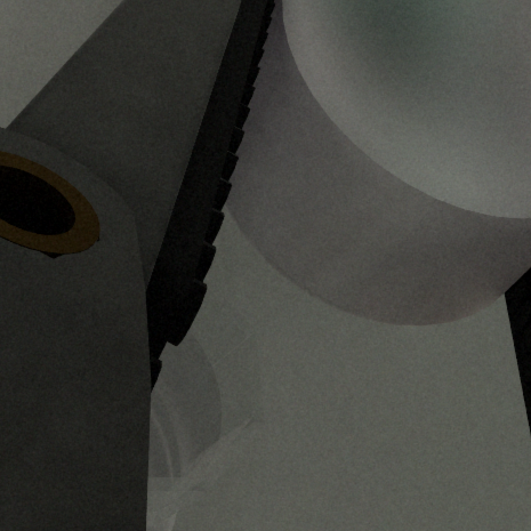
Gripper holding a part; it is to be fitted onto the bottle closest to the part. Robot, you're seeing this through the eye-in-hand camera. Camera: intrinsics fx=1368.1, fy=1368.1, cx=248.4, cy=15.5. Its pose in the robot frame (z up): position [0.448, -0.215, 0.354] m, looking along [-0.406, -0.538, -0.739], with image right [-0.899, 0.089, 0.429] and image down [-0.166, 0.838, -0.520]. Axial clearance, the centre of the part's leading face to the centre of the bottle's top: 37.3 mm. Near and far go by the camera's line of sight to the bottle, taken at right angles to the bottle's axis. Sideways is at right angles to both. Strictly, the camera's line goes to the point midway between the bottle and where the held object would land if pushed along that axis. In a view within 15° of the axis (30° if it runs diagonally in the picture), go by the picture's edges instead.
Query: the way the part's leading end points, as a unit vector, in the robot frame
[-0.04, 0.13, -0.99]
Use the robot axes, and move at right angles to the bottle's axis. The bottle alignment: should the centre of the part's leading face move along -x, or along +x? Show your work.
Move toward the bottom of the picture ≈ 0.8 mm, along [-0.65, 0.76, 0.00]
Move to the far side ≈ -9.2 mm, along [-0.76, -0.65, 0.00]
x: 0.8 × -0.65 + -9.2 × -0.76 = 6.5 mm
Answer: +x
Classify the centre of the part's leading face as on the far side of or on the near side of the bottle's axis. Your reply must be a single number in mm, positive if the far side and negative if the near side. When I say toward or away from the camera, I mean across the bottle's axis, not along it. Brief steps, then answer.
Leading end at (362, 174), bottle at (152, 369)
Gap along the axis ≈ 37.3 mm
Pushed straight on, it lands at (202, 316)
Its miss has a component of 72.0 px to the far side
Scale that way ≈ 7.83 px/mm
Offset = 72.0 / 7.83 = 9.2 mm
Answer: 9.2
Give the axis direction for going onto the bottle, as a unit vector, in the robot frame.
[0.00, 0.00, -1.00]
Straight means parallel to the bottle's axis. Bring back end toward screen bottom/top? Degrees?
Toward screen bottom, 7°
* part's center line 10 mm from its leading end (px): (411, 112)
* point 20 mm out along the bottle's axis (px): (229, 303)
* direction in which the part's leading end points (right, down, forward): [-0.38, 0.63, 0.68]
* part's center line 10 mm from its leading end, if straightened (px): (418, 125)
